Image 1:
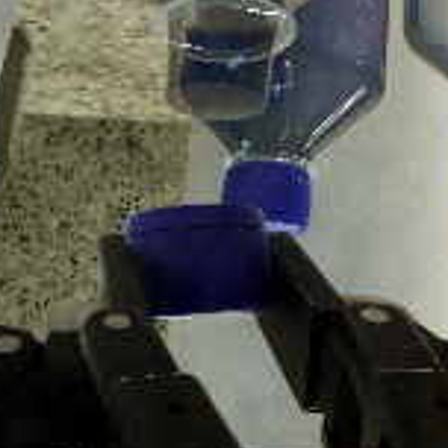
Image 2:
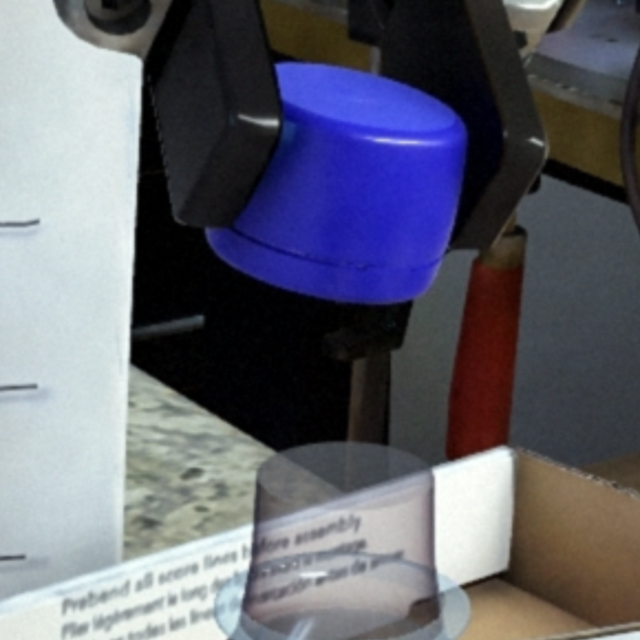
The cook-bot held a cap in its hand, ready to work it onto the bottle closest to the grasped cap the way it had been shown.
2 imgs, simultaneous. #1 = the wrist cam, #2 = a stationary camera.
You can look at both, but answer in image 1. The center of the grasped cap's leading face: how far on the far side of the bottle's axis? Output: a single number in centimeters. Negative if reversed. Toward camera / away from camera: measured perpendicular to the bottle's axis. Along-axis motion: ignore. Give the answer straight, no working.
-0.37
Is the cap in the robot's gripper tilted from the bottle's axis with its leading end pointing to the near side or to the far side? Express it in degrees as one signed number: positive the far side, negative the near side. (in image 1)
-5.6
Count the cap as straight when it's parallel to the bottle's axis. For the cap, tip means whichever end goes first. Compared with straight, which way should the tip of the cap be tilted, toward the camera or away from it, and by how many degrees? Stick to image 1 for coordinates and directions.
Away from the camera, 5.6°
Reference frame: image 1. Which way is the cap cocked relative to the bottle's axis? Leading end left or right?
Left
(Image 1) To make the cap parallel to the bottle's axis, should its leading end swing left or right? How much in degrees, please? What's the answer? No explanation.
Right, 9.8 degrees
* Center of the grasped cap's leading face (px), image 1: [192, 214]
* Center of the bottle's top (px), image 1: [215, 102]
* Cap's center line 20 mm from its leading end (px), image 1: [199, 307]
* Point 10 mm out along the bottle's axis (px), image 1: [211, 143]
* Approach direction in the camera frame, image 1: [0.15, -0.96, 0.26]
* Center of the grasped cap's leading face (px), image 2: [318, 261]
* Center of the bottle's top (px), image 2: [345, 474]
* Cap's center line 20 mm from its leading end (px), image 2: [353, 110]
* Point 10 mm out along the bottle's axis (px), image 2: [347, 401]
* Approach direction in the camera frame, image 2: [-0.04, 0.94, 0.33]
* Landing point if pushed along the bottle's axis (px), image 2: [314, 468]
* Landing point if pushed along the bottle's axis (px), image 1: [204, 95]
